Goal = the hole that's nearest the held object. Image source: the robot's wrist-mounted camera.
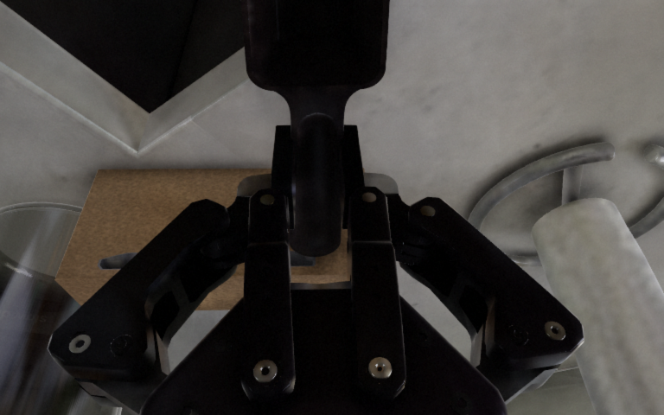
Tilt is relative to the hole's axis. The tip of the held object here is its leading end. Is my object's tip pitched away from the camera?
No.
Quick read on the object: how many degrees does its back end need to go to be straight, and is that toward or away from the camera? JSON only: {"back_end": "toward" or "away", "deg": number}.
{"back_end": "toward", "deg": 8}
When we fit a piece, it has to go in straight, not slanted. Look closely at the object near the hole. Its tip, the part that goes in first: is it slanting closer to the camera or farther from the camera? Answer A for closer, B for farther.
A
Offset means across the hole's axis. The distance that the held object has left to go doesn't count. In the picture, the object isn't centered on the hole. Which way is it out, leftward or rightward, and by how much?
Rightward, 15.1 mm
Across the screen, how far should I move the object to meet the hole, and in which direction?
15.1 mm to the left
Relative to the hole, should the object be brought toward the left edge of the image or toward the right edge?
It should be brought toward the left edge.
